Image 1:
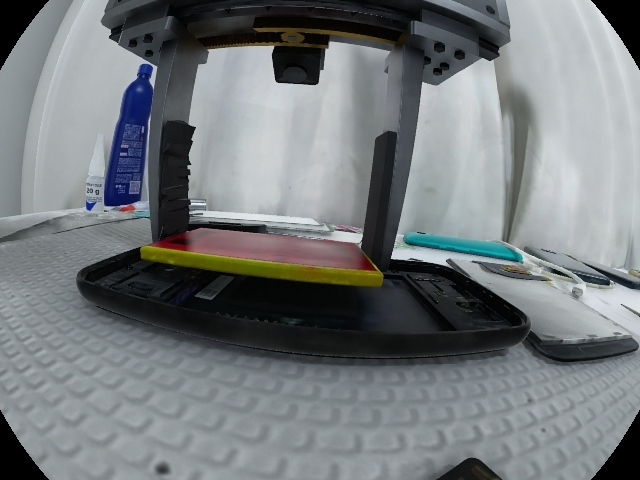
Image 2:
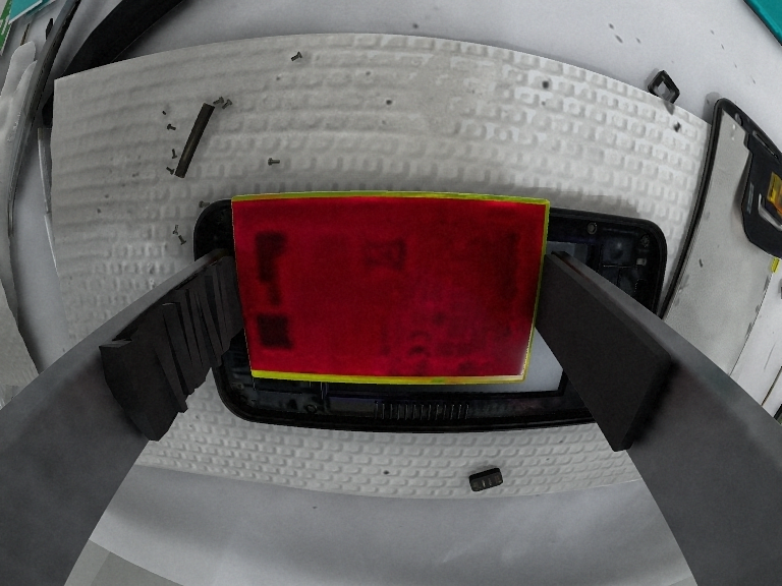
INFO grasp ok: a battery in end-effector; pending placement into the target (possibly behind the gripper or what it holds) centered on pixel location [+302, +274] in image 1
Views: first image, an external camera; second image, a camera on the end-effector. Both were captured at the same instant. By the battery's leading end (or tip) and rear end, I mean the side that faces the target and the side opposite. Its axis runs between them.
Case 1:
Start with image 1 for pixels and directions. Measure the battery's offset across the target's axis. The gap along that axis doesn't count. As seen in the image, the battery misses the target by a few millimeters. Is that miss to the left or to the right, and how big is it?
To the left, 14 mm

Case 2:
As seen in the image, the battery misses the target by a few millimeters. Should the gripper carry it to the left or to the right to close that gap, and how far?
To the right, 14 mm

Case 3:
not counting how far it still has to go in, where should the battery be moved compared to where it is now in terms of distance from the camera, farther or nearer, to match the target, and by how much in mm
nearer, 14 mm

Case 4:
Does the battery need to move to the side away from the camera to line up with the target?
No
